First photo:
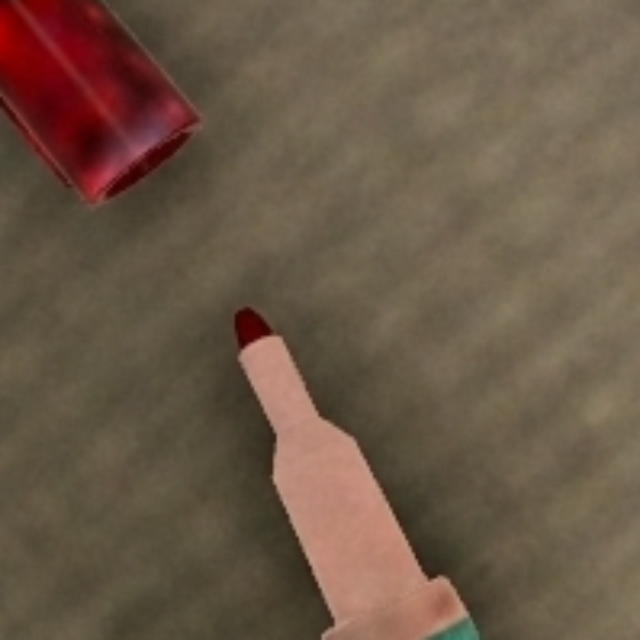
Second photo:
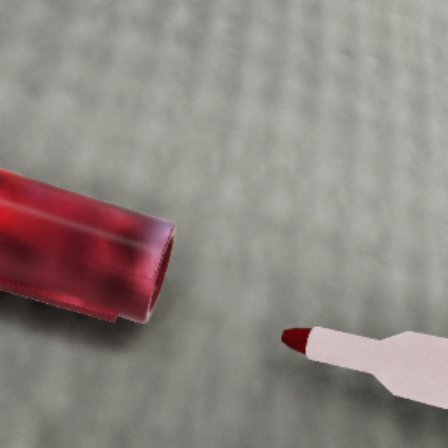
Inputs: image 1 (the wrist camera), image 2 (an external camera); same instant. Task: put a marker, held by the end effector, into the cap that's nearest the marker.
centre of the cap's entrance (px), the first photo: (148, 164)
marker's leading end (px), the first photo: (242, 311)
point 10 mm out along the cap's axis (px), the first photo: (203, 233)
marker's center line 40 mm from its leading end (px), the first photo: (394, 629)
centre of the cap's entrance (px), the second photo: (161, 274)
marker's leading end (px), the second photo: (283, 335)
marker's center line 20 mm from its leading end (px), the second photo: (407, 364)
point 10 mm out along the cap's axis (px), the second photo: (228, 294)
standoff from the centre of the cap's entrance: 1.97 cm
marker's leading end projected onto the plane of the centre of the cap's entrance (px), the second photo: (155, 297)
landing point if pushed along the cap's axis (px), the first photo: (136, 178)
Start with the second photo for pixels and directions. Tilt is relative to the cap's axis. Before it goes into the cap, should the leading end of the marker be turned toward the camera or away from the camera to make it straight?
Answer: toward
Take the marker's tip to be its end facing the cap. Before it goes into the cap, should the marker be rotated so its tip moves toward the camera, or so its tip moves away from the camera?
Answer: It should be rotated so its tip moves toward the camera.
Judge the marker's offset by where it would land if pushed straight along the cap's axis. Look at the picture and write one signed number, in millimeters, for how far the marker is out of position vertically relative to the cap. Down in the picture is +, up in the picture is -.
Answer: +3.6 mm
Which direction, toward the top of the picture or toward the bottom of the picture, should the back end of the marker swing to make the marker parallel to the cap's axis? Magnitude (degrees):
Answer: down, 4 deg
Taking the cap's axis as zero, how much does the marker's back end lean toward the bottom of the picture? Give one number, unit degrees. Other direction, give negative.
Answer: -4
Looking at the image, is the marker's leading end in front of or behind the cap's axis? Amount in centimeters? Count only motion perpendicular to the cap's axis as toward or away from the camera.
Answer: behind, 0.10 cm
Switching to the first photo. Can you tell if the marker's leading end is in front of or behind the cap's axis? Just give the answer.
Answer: behind
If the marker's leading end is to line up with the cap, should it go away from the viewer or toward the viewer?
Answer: toward
